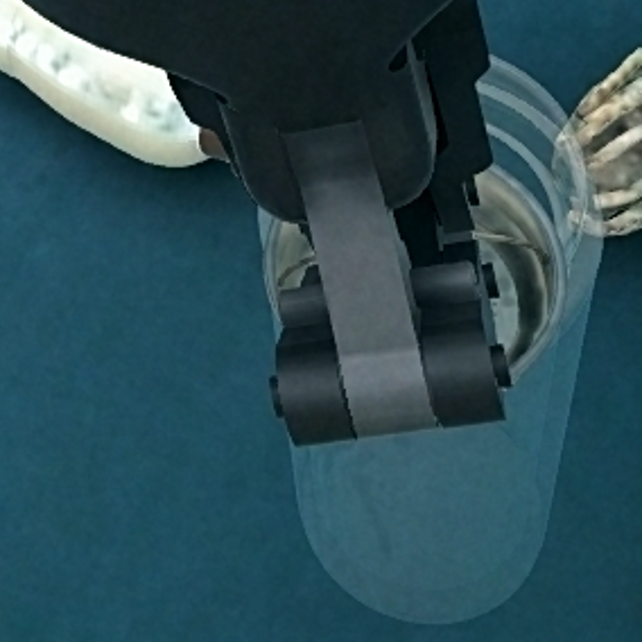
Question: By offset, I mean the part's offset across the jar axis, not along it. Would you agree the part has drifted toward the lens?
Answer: Yes

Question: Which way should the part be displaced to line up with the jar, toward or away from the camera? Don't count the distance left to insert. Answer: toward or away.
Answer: away

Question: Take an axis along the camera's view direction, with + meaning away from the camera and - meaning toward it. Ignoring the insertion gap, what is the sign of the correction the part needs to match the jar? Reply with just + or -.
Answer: +

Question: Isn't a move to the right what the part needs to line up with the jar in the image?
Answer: Yes
